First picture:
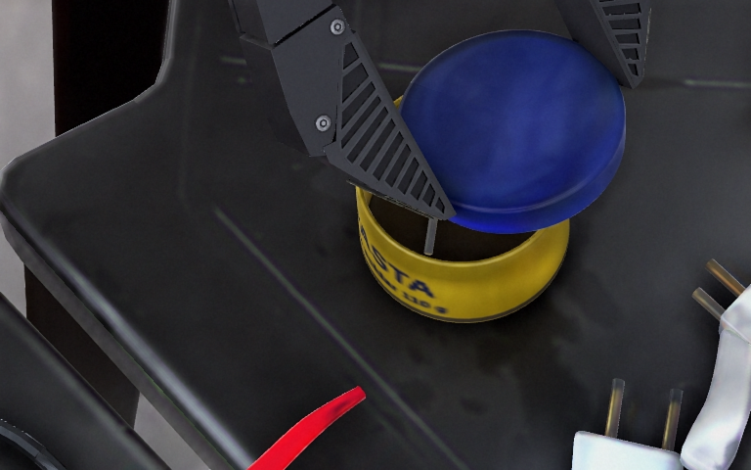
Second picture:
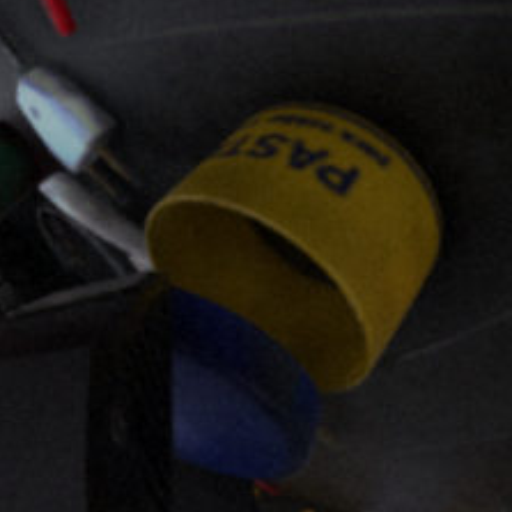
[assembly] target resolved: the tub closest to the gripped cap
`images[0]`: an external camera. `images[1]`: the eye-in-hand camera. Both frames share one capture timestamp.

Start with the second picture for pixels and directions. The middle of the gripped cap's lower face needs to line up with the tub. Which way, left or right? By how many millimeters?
0.1 mm right

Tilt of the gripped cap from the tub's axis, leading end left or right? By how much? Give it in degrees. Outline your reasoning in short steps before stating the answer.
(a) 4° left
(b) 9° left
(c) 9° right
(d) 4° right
Leading end at (196, 369)
10 mm back along its center line: (178, 400)
If it were straight, that would be at (172, 398)
The difference has a component of 6.0 px right
At about 4.03 px/mm, that's 6.0 / 4.03 = 1.5 mm
Its tail end leans asin(1.5 / 10) = 9° that way, so its leading end points left
Final answer: b

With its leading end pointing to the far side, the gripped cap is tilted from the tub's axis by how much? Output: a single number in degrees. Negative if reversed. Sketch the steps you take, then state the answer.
If it were straight, the gripped cap would be seen about 72° from end-on
It's seen about 65° from end-on
Its tail end leans 72 - 65 = 7° to the near side, so its leading end points to the far side
Final answer: 7

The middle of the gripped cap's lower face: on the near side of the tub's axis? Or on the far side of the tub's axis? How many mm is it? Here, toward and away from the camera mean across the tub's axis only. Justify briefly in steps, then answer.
The second picture: leading end at (196, 369), tub at (247, 306)
The first picture: leading end at (514, 145), tub at (460, 170)
Let g be the gap along the axis, d the offset away from the second picture's camera, and s the offset to the right in the second picture
s ≈ -0.1 mm
In the second picture it looks 20.6 mm out along the axis: 0.89 g + 0.45 d = 20.6
In the first picture it looks 16.5 mm across the axis (right is positive): 1.0 d - 0.05 s = 16.5
Solving: g = 14.8 mm, d = 16.5 mm
Final answer: 16.5 mm to the far side
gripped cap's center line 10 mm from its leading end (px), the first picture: (510, 125)
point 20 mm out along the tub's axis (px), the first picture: (460, 139)
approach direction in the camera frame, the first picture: [0.03, 0.46, 0.89]
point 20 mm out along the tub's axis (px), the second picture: (197, 369)
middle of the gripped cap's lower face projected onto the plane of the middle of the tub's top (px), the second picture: (229, 328)
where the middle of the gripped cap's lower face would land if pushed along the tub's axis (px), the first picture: (513, 168)
